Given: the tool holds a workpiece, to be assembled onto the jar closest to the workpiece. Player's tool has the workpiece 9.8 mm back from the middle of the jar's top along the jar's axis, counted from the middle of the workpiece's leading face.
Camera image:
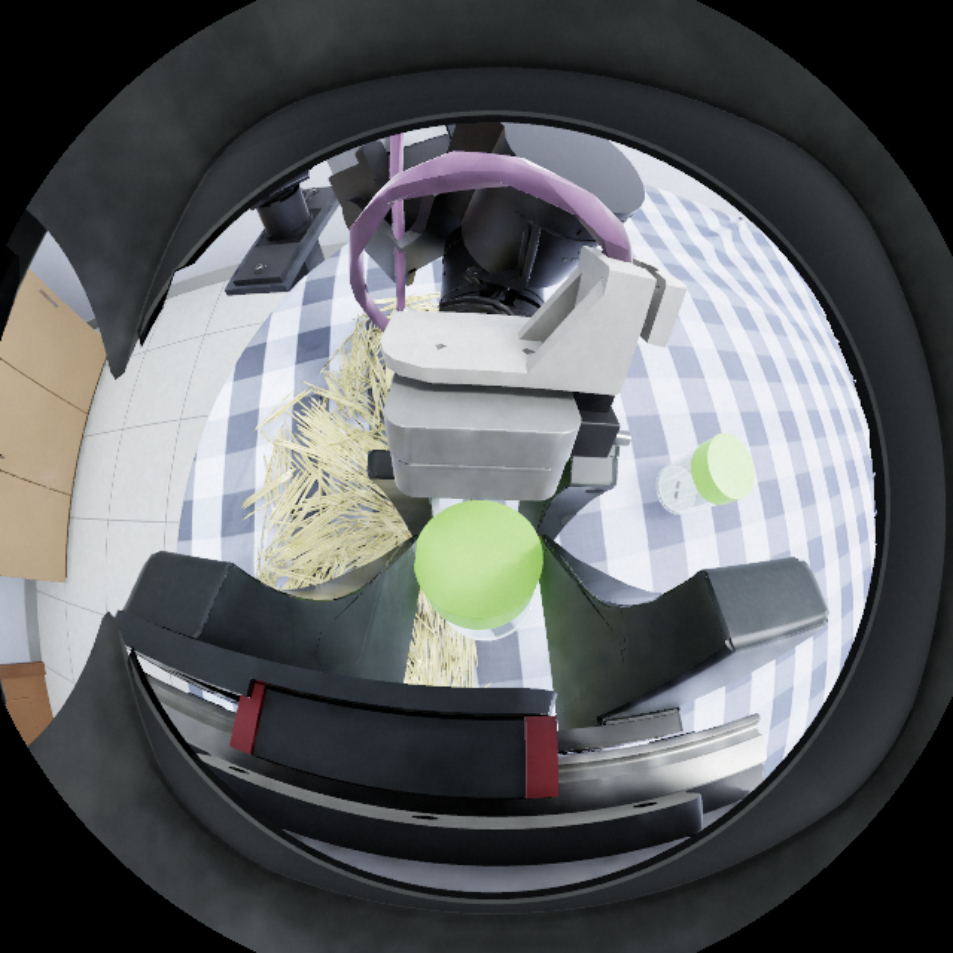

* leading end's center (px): (479, 574)
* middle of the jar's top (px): (487, 592)
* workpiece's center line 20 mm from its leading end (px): (478, 556)
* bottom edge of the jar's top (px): (487, 641)
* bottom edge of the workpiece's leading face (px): (478, 630)
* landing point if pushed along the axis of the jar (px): (477, 574)
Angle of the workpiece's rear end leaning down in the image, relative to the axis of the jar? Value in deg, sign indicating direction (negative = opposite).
-20.8
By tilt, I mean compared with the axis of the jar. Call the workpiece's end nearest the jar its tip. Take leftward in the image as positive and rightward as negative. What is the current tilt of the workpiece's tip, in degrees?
-5.7°
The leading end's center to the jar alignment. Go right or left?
right
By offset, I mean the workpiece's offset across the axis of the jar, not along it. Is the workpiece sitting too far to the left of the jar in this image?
Yes
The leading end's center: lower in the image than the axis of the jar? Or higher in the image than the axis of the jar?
higher
